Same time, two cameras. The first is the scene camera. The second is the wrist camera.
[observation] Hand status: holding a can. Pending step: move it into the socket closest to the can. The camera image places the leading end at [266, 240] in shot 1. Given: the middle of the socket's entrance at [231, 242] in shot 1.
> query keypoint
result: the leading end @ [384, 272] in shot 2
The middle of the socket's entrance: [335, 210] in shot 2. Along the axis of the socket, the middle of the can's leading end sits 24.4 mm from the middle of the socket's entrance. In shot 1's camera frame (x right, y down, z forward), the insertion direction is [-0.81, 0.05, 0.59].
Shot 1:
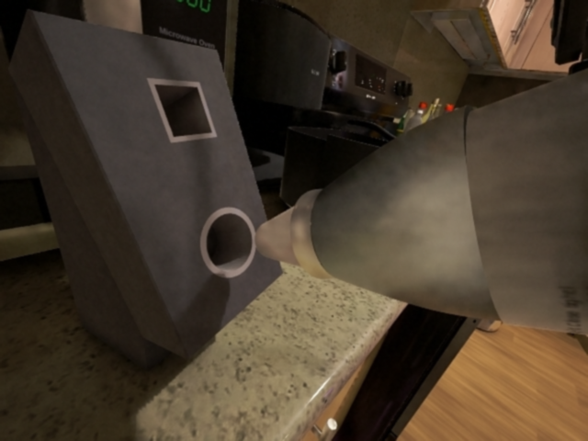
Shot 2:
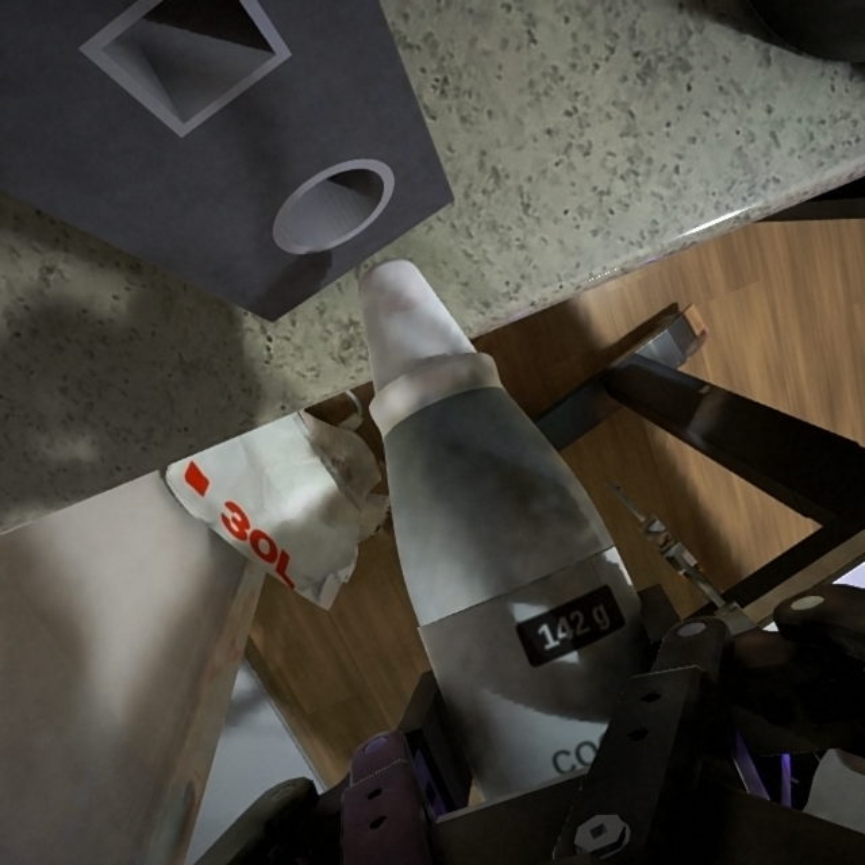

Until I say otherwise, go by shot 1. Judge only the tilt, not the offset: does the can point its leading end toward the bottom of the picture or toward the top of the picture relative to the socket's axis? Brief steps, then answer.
Leading end at [266, 240]
50 mm back along its center line: [346, 230]
If it were straight, that would be at [357, 240]
The difference has a component of 8.8 px toward the top of the picture
At about 2.53 px/mm, that's 8.8 / 2.53 = 3.5 mm
Its rear end leans asin(3.5 / 50) = 4° that way, so its leading end points toward the bottom of the picture
Answer: Down

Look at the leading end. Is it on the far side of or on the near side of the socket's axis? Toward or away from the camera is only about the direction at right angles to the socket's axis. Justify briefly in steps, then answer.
Shot 1: leading end at [266, 240], socket at [231, 242]
Shot 2: leading end at [384, 272], socket at [335, 210]
Let g be the gap along the axis, d the offset away from shot 1's camera, and s the offset downward in shot 1
s ≈ -0.9 mm
In shot 1 it looks 17.7 mm out along the axis: 0.64 g + 0.77 d = 17.7
In shot 2 it looks 2.9 mm across the axis (right is positive): 0.94 d - 0.33 s = 2.9
Solving: g = 24.3 mm, d = 2.8 mm
Answer: Far side

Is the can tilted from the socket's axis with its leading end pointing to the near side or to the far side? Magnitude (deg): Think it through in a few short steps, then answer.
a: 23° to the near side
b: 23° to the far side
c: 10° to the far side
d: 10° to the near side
Leading end at [266, 240]
50 mm back along its center line: [346, 230]
If it were straight, that would be at [357, 240]
The difference has a component of 8.5 px to the near side
At about 1.02 px/mm, that's 8.5 / 1.02 = 8.3 mm
Its rear end leans asin(8.3 / 50) = 10° that way, so its leading end points to the far side
Answer: c

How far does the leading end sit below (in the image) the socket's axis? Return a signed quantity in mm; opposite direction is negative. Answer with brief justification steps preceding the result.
Leading end at [266, 240], socket at [231, 242]
Gap along the axis ≈ 24.4 mm
Pushed straight in, it lands at [235, 240]
Its miss has a component of 1.5 px toward the top of the picture
Scale that way ≈ 1.73 px/mm
Offset = 1.5 / 1.73 = 0.9 mm
Answer: -0.9
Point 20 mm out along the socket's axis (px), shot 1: [256, 242]
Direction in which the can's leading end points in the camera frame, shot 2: [-0.37, -0.90, 0.25]
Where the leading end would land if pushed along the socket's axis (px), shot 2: [343, 204]
